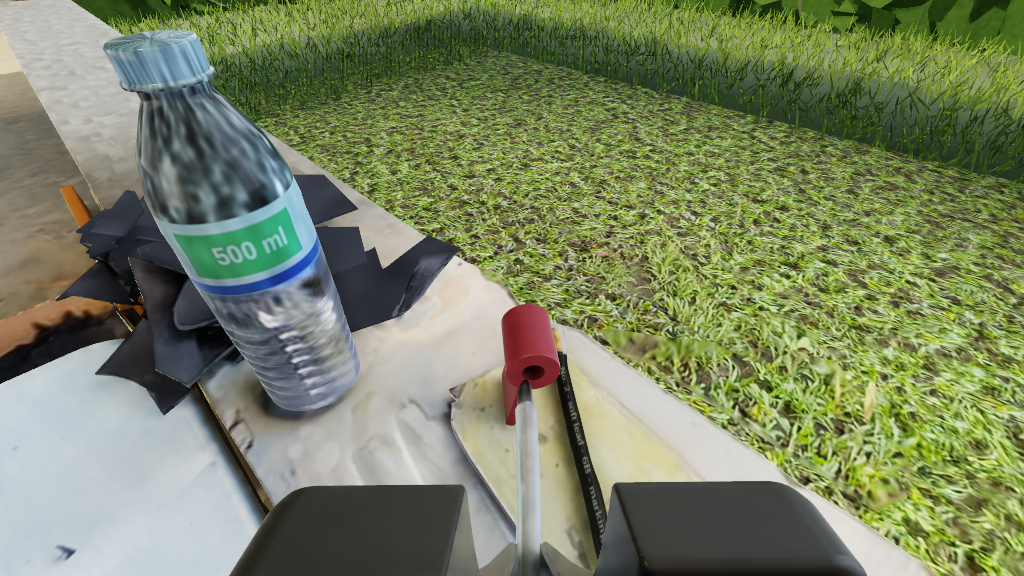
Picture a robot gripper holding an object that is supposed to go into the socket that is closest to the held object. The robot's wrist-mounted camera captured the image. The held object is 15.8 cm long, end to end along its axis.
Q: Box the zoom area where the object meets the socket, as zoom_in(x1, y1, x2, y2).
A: zoom_in(480, 360, 590, 470)
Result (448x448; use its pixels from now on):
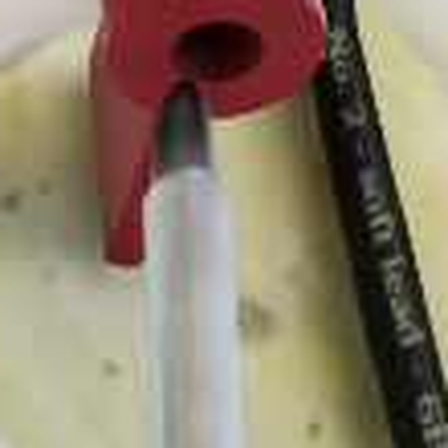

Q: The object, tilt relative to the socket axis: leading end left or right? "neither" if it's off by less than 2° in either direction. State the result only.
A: right

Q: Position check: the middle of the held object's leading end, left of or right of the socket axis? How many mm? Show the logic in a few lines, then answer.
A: Leading end at (185, 89), socket at (217, 52)
Gap along the axis ≈ 5.1 mm
Pushed straight in, it lands at (181, 56)
Its miss has a component of 36.5 px left
Scale that way ≈ 7.8 px/mm
Offset = 36.5 / 7.8 = 4.7 mm
Final answer: left, 4.7 mm

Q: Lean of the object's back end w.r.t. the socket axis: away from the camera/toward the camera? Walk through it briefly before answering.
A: If it were straight, the object would be seen about 53° from end-on
It's seen about 36° from end-on
Its back end leans 53 - 36 = 17° toward the camera, so its leading end points away from the camera
Final answer: toward

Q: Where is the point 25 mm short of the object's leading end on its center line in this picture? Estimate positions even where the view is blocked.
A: (186, 219)

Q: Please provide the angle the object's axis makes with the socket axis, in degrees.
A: 18°
